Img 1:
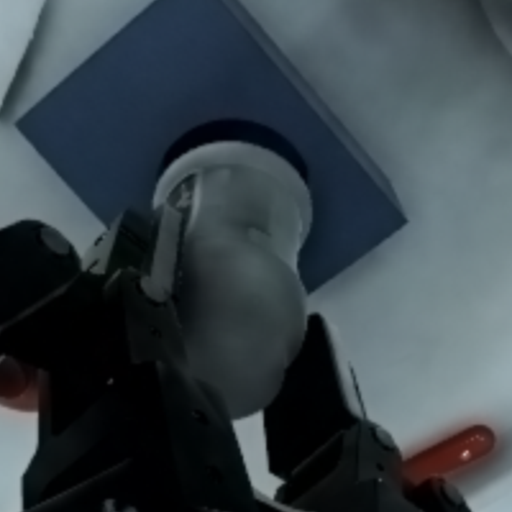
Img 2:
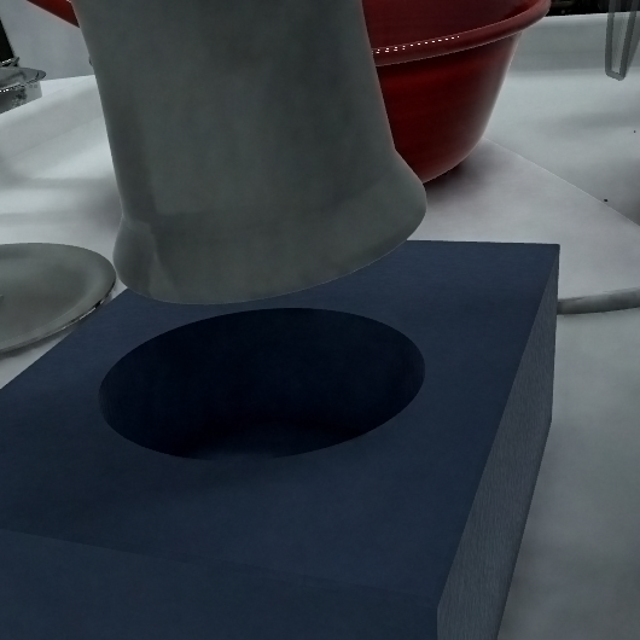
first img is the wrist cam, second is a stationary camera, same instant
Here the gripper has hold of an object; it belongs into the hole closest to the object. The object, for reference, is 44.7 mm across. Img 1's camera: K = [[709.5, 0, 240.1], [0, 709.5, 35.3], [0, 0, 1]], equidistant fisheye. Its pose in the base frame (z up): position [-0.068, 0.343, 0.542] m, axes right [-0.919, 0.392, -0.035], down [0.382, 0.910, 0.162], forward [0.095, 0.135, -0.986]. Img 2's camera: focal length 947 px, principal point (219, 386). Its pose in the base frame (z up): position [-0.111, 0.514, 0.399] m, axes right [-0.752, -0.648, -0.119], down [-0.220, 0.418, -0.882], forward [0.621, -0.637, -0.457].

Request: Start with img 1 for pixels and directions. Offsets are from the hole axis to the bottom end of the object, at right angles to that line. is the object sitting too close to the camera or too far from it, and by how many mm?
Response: too close to the camera, 3.6 mm

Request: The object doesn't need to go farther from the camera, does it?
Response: Yes, it does.

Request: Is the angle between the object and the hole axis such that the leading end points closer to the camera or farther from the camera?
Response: Closer
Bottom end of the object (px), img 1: (232, 211)
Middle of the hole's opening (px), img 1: (232, 194)
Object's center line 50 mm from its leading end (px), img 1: (219, 321)
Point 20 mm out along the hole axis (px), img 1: (229, 220)
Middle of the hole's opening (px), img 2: (259, 373)
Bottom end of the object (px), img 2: (268, 234)
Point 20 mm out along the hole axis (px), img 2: (245, 248)
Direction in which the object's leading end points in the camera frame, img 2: [0.22, 0.85, 0.48]
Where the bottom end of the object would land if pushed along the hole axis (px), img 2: (281, 368)
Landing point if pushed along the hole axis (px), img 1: (235, 184)
